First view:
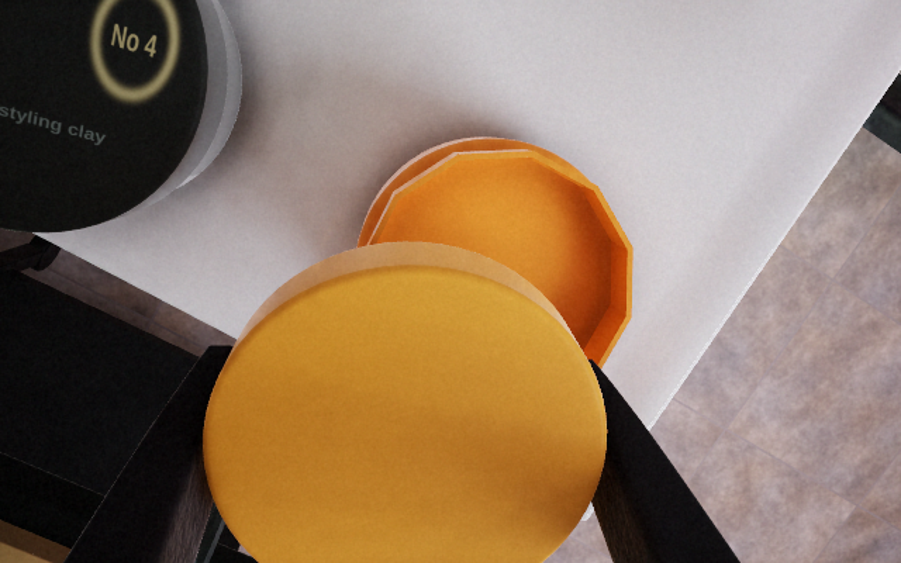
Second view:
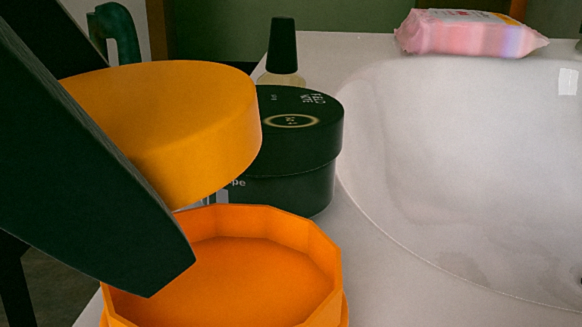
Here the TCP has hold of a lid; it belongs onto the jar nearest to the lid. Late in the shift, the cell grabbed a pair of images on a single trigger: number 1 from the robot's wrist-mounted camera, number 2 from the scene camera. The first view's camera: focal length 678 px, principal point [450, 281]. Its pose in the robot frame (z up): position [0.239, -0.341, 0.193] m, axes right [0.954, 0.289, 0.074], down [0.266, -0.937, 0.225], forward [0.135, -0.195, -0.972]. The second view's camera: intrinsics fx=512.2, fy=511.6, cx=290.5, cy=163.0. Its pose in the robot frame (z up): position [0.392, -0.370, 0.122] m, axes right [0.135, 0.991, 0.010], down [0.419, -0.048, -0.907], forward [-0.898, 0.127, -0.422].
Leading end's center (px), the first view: [408, 412]
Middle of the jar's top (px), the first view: [499, 290]
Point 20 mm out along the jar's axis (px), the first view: [513, 313]
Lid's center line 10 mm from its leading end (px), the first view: [409, 440]
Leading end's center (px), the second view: [131, 155]
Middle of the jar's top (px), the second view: [225, 260]
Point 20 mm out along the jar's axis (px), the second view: [221, 197]
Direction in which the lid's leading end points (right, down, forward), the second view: [0.10, 0.88, 0.47]
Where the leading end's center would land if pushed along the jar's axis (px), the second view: [142, 235]
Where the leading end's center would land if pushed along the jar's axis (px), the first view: [406, 368]
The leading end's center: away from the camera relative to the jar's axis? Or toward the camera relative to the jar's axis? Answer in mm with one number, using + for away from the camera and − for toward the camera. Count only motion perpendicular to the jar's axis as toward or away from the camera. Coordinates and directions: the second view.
18.5
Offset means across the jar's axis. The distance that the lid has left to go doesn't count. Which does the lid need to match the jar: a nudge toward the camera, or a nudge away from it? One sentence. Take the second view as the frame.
It needs a nudge toward the camera.
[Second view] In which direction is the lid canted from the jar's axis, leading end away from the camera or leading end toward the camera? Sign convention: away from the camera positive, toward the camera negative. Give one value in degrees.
2
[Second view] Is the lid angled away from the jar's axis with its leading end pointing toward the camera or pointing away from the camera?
Away
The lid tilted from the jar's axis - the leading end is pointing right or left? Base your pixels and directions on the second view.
Right
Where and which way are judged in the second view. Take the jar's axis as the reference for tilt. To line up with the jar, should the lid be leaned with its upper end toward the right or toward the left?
Its upper end should be leaned toward the right.
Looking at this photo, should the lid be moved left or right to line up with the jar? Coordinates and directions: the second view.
It should be moved right.
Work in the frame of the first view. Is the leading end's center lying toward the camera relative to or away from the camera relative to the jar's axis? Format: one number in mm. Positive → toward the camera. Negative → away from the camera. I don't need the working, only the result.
-12.8
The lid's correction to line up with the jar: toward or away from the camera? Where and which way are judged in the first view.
Toward
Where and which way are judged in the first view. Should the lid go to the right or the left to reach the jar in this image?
The right
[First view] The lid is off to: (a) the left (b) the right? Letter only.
a
